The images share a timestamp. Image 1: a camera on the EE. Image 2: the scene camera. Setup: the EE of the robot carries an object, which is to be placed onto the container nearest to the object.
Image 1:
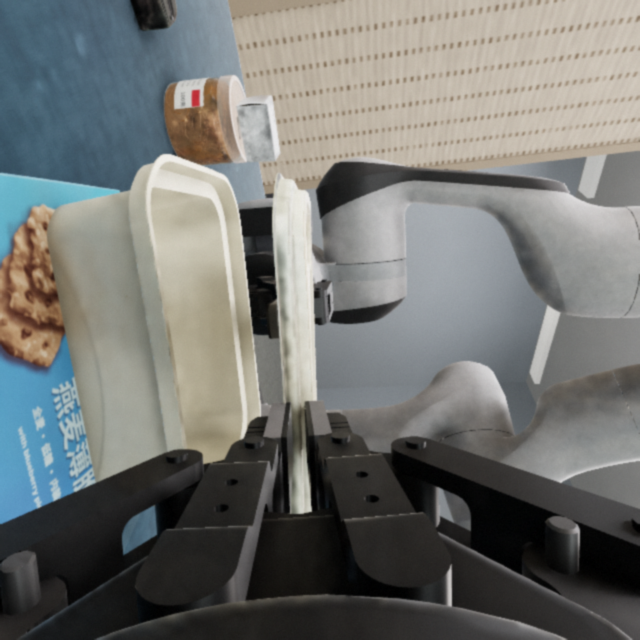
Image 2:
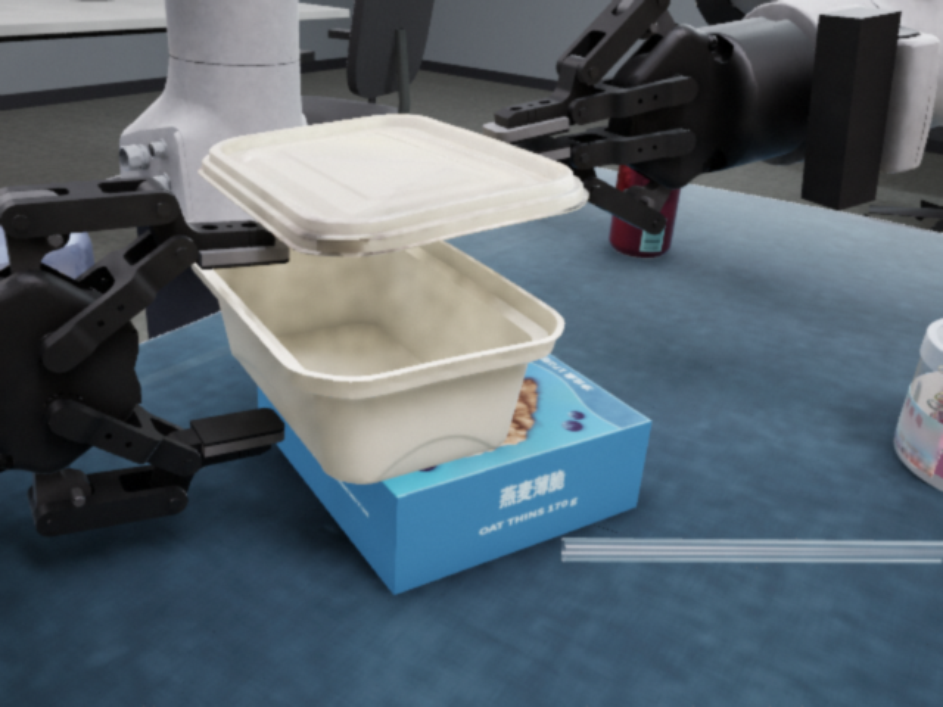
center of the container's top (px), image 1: (222, 339)
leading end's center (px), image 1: (291, 377)
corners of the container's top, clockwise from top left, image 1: (137, 140), (236, 178), (264, 438), (202, 573)
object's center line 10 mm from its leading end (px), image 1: (311, 376)
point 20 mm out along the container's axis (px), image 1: (259, 338)
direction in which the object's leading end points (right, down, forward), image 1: [-1.00, 0.03, 0.00]
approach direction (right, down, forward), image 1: [-0.99, 0.05, 0.11]
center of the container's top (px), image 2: (362, 278)
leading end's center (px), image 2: (379, 181)
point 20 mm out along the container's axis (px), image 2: (362, 236)
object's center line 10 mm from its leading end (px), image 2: (376, 159)
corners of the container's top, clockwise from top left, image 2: (167, 234), (394, 210), (595, 331), (307, 393)
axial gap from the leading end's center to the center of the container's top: 3.89 cm
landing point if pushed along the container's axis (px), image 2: (377, 262)
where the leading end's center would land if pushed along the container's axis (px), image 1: (216, 380)

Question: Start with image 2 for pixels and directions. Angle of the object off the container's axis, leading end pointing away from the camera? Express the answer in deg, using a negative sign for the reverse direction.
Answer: 0

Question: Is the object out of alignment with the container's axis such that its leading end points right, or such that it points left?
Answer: right

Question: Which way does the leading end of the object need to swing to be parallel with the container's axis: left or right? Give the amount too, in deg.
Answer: left, 6 deg

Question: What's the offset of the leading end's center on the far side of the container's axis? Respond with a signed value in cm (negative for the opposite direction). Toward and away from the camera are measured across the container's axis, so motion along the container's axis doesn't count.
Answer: 2.25

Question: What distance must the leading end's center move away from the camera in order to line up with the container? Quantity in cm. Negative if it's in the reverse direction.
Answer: -2.25

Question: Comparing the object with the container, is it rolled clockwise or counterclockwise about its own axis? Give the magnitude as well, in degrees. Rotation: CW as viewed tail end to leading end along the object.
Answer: clockwise, 2 deg

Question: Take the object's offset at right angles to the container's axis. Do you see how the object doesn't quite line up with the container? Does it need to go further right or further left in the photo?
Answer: It needs to go further left.

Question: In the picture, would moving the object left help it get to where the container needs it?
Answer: Yes

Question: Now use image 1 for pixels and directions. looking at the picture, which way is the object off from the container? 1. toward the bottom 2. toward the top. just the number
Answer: 1
